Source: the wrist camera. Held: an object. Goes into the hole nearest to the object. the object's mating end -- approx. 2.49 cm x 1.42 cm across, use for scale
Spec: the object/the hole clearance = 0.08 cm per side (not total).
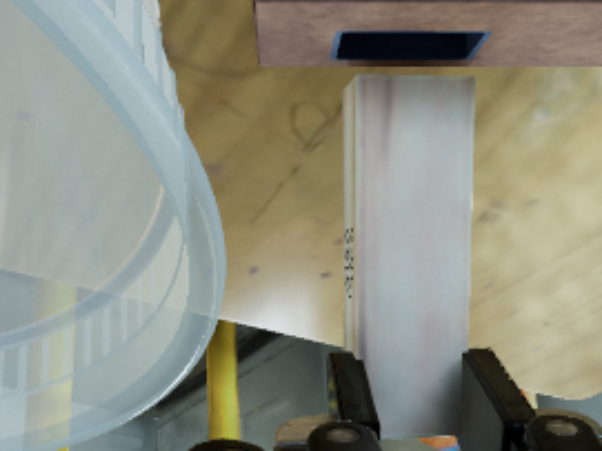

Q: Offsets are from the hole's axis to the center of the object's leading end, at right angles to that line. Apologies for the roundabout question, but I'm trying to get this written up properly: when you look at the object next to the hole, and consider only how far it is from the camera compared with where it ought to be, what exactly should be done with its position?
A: Move it closer to the camera
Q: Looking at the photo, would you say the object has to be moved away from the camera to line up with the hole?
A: No
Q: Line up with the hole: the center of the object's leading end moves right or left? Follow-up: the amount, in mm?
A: 0.1 mm left
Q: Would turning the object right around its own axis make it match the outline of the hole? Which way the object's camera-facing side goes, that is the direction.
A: No
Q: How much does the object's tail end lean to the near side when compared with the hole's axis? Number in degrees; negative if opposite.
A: -2.6
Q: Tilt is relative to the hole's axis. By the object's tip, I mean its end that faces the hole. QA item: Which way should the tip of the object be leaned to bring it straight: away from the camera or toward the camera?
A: The tip should be leaned 2.6° away from the camera.
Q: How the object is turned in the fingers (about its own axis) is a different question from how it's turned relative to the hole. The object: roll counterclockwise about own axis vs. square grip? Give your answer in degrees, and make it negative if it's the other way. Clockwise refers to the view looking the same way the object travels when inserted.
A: -6.8
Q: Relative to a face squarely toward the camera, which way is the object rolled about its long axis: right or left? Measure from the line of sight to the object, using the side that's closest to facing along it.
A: Right
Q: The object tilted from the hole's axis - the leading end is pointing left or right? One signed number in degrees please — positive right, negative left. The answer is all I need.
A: -0.2
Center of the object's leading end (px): (407,82)
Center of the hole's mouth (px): (407,46)
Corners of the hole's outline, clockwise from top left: (341,32), (486,32), (465,59), (335,59)
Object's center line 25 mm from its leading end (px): (405,205)
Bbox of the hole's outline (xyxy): [335, 32, 486, 59]
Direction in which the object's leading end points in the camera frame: [-0.02, -0.98, -0.17]
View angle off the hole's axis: 72.7°
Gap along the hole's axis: 3.4 mm
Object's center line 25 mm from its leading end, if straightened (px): (405,204)
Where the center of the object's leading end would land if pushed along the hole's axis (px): (407,65)
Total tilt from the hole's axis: 2.6°
